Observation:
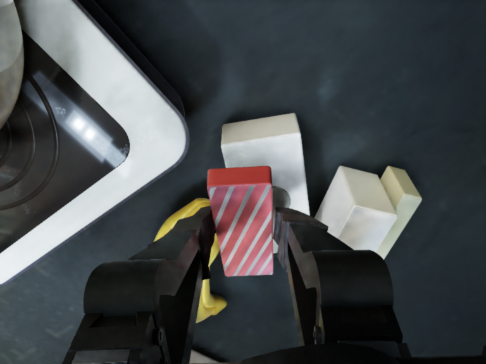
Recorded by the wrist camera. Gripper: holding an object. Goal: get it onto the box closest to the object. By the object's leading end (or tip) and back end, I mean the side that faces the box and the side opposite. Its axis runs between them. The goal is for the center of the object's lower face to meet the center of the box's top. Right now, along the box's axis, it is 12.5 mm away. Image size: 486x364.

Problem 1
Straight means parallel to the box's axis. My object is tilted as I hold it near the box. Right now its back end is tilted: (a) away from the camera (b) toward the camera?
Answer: a
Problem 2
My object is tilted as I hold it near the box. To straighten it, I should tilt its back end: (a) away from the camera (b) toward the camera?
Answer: b
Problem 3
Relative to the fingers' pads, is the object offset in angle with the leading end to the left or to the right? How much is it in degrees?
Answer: 0°
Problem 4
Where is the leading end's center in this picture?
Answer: (244, 220)
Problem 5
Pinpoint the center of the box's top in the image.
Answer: (271, 203)
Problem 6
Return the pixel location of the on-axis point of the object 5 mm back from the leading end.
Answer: (244, 229)
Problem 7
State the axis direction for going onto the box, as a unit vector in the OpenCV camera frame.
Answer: [0.00, -0.56, 0.83]
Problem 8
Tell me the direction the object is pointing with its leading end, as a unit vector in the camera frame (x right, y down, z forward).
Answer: [-0.02, -0.78, 0.63]
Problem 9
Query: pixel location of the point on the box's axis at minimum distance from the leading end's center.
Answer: (273, 219)
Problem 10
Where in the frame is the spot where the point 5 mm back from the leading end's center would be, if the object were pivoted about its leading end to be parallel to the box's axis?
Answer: (244, 227)
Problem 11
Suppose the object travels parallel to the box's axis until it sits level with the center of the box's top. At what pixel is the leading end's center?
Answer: (244, 203)
